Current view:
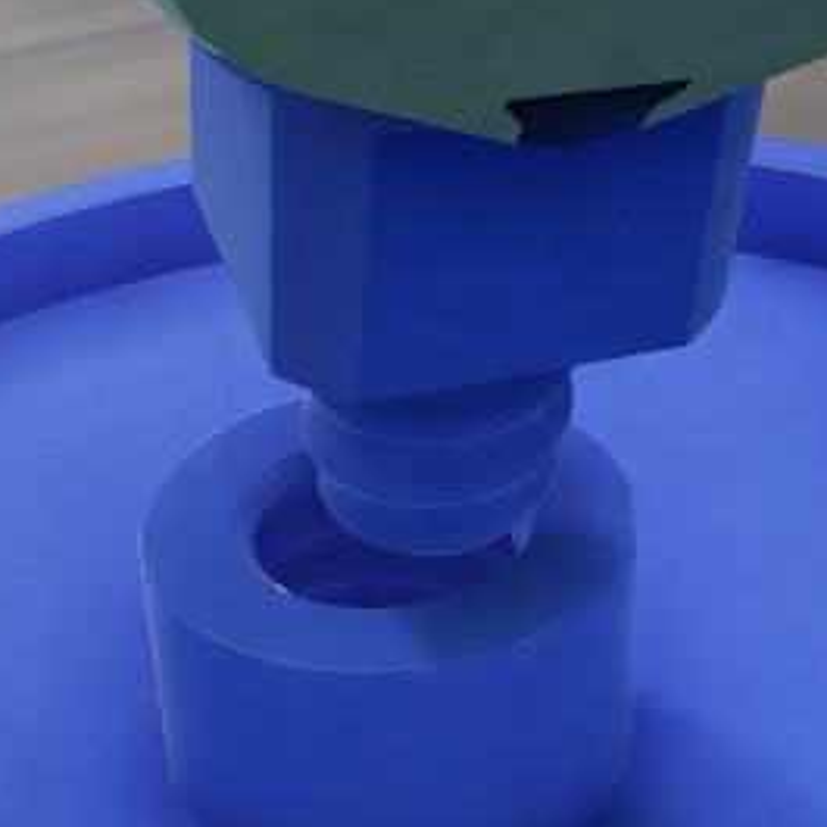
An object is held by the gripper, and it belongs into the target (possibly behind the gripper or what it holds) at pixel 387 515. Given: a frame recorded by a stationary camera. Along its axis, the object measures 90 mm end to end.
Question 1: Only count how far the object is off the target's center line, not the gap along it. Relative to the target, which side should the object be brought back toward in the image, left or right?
Left

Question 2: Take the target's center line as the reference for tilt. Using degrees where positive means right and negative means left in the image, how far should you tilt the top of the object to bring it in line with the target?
-5°

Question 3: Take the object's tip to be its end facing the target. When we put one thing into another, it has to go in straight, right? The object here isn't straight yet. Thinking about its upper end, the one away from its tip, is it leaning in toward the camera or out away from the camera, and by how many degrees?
In toward the camera, 6 degrees.

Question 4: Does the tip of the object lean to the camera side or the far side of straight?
It leans to the far side, by 6°.

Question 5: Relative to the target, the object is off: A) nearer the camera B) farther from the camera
A

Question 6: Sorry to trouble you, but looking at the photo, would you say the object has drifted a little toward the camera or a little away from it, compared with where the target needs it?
toward

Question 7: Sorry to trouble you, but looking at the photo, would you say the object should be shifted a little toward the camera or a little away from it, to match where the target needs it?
away
